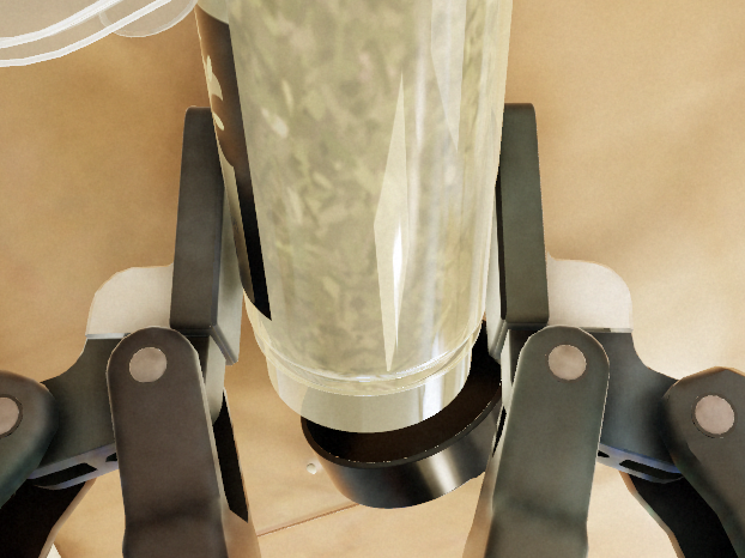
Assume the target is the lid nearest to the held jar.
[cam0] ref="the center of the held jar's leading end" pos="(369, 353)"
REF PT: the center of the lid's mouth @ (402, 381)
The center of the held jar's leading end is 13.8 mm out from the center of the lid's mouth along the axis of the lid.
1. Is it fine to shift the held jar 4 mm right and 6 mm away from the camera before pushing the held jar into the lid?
Not yet. Tilt the held jar's back end 16° left and 11° away from the camera, pivoting on its leading end. Then make that move, and slide it straight in.
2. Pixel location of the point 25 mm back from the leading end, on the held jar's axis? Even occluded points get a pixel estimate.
(364, 246)
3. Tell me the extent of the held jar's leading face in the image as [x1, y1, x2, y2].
[267, 288, 470, 432]
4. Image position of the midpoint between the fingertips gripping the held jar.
(364, 128)
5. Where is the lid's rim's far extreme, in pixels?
(376, 328)
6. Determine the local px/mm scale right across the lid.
5.0
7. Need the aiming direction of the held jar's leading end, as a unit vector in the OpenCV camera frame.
[0.03, 0.77, 0.64]
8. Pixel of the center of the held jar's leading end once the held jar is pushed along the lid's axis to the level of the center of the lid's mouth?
(394, 405)
